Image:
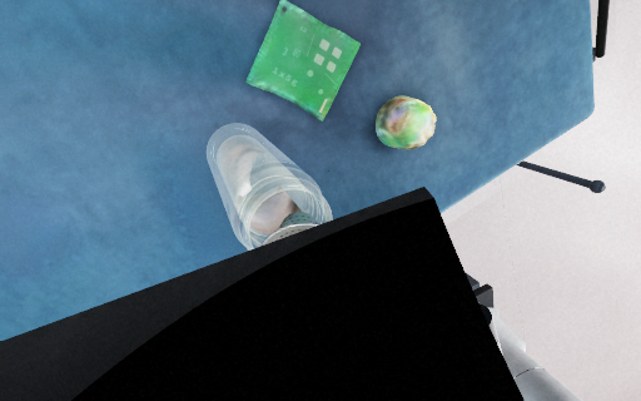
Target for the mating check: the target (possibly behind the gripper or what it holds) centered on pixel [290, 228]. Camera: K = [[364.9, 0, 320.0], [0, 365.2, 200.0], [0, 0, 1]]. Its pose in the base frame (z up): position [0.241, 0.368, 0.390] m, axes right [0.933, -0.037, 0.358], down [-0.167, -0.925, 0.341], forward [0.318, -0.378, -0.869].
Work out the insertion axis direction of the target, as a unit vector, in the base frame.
[0.00, 0.00, -1.00]
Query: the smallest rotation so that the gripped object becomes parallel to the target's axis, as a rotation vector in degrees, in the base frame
[-14, 14, 0]
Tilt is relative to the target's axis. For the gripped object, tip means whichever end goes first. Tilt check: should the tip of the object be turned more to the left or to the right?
left
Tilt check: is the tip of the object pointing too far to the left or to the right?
right
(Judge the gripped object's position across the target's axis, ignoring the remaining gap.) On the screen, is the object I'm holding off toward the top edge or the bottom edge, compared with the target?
top
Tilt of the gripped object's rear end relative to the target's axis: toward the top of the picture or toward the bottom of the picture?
down
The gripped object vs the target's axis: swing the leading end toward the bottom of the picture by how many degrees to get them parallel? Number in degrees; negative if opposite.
13.9
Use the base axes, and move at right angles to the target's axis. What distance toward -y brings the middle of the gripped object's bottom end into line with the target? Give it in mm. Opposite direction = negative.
4.1
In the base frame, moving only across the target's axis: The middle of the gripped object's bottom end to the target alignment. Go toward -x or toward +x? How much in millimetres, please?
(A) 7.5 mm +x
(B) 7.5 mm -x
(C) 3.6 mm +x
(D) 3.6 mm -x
D
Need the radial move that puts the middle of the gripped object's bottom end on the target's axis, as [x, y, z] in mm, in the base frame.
[-3.6, -4.1, 0.0]
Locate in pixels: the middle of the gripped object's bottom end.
(298, 225)
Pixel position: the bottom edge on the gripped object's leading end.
(298, 239)
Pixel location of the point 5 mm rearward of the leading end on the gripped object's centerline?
(299, 231)
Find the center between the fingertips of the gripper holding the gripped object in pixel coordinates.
(302, 265)
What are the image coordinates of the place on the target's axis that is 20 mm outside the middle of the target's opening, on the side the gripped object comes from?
(300, 243)
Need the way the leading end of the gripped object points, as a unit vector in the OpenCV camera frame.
[-0.12, -0.58, 0.81]
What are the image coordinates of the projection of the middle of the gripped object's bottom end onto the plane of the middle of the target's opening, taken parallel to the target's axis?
(295, 221)
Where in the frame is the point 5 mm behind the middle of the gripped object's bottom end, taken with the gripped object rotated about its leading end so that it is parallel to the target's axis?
(301, 229)
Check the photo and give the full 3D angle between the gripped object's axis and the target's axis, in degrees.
19.5°
